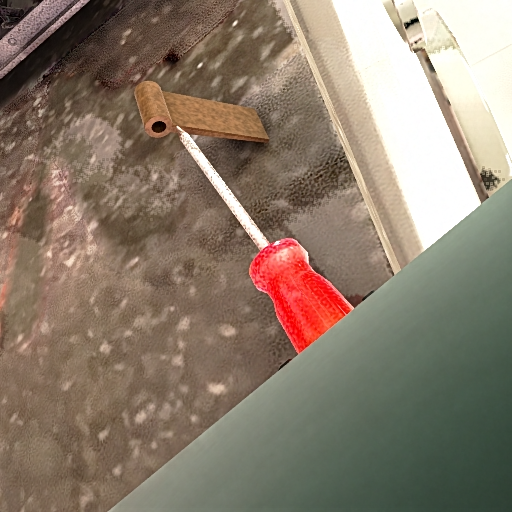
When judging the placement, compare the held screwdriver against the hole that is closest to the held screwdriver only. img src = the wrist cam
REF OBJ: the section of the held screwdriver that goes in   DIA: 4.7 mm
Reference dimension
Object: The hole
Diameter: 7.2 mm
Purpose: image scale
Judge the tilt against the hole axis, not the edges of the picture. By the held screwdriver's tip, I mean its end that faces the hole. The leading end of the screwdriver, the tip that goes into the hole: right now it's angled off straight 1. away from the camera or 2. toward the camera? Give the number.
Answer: 1
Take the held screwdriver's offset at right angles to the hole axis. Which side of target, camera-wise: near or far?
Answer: Far.
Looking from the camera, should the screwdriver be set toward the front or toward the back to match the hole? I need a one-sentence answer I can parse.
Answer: It should be set toward the front.
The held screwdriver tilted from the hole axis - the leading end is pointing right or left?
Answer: Left
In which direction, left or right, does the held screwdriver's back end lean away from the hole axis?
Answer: Right
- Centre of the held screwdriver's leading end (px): (177, 127)
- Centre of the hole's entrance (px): (158, 127)
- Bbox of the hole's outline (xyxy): [151, 121, 166, 132]
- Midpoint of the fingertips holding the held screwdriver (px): (341, 348)
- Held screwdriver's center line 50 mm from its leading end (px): (223, 191)
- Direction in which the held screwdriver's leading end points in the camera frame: [-0.50, -0.71, 0.51]
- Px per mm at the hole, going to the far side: 1.6
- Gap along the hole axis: 1.4 mm
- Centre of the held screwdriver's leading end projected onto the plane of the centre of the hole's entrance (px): (176, 125)
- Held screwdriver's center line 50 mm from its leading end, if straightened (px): (203, 204)
